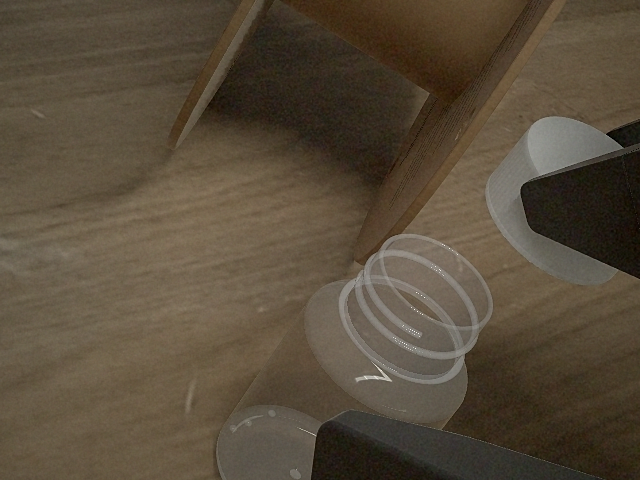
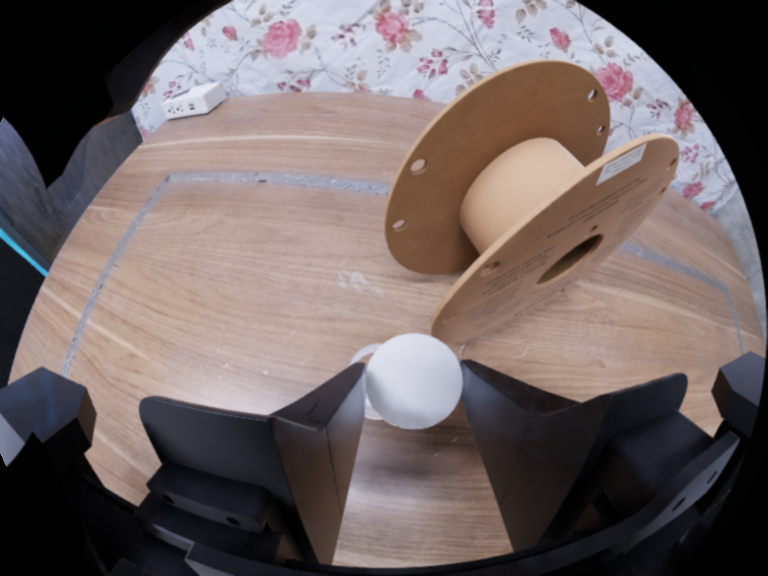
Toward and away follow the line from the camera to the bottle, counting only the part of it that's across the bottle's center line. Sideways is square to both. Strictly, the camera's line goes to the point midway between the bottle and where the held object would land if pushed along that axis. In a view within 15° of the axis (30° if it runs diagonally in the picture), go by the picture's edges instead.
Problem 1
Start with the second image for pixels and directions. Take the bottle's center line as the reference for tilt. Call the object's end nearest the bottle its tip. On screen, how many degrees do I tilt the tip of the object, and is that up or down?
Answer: 2°, down

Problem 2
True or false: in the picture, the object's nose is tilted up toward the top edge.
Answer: True

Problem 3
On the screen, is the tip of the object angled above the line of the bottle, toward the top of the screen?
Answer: Yes

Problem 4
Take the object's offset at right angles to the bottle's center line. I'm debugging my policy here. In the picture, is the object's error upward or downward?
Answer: Downward

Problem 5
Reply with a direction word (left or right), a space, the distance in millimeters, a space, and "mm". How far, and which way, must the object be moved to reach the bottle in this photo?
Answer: left 13.1 mm
